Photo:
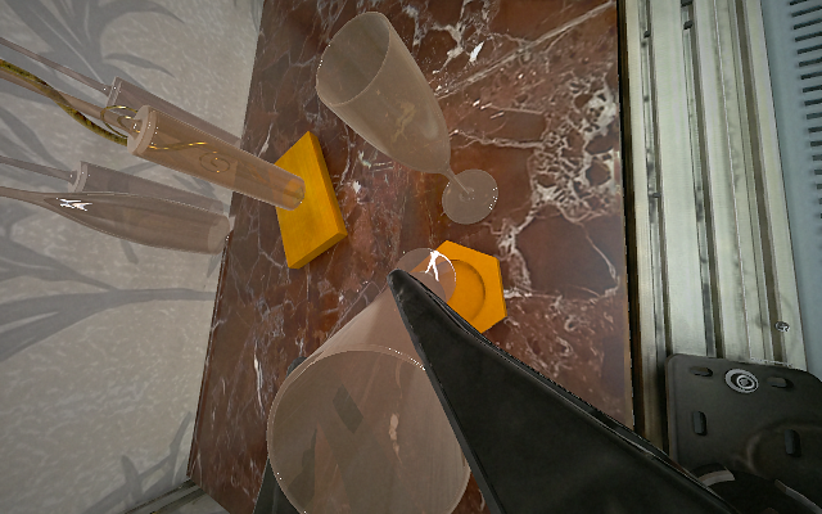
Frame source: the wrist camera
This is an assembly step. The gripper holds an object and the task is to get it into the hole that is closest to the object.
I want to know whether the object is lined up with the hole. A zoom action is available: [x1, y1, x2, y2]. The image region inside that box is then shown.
[130, 34, 610, 514]
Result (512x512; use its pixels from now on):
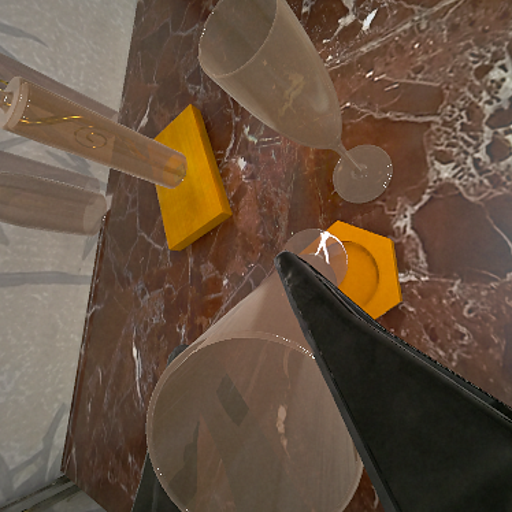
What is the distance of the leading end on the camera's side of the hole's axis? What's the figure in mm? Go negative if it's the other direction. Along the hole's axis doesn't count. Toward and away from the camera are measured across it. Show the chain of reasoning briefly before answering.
Leading end at (314, 262), hole at (343, 275)
Gap along the axis ≈ 19.7 mm
Pushed straight in, it lands at (322, 263)
Its miss has a component of 23.0 px away from the camera
Scale that way ≈ 0.86 px/mm
Offset = 23.0 / 0.86 = 26.7 mm
Answer: -26.7
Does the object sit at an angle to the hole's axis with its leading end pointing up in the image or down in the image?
Up
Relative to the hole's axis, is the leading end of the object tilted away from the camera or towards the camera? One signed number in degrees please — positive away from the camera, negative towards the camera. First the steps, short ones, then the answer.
Leading end at (314, 262)
50 mm back along its center line: (311, 270)
If it were straight, that would be at (289, 258)
The difference has a component of 20.3 px towards the camera
At about 0.99 px/mm, that's 20.3 / 0.99 = 20.5 mm
Its back end leans asin(20.5 / 50) = 24° that way, so its leading end points away from the camera
Answer: 24
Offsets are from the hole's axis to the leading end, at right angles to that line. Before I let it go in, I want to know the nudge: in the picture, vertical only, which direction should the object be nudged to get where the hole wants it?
Down
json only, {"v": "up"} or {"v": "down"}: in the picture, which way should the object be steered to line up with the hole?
{"v": "down"}
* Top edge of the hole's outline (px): (348, 241)
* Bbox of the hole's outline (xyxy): [312, 241, 378, 311]
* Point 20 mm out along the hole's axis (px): (336, 275)
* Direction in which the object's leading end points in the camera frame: [0.10, -0.06, 0.99]
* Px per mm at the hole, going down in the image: 1.0
